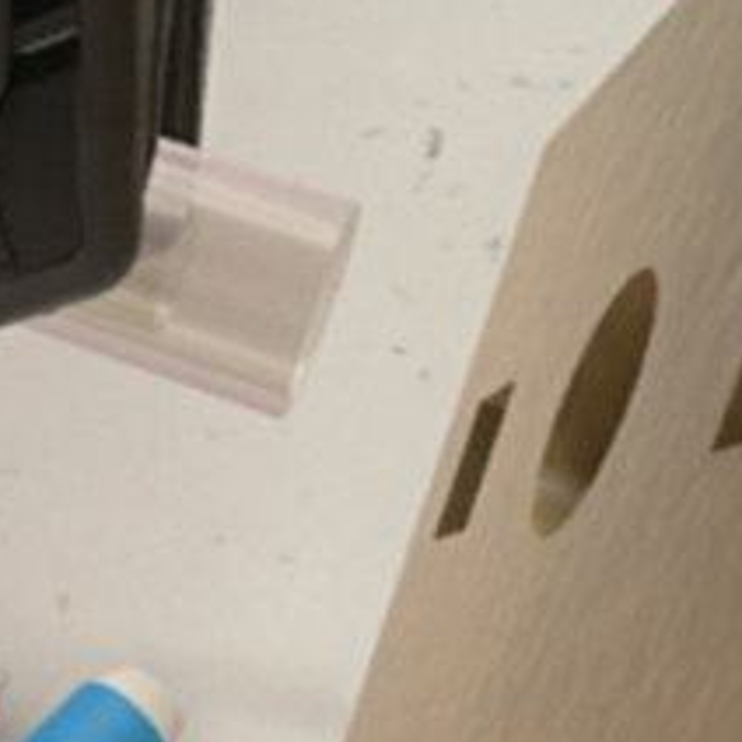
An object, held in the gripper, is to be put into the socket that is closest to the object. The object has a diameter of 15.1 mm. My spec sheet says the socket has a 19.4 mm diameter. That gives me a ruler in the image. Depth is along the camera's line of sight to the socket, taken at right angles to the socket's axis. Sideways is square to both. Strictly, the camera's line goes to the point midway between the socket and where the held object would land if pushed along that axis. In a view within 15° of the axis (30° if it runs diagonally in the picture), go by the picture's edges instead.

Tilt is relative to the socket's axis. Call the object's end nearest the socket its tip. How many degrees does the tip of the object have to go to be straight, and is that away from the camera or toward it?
9°, away from the camera
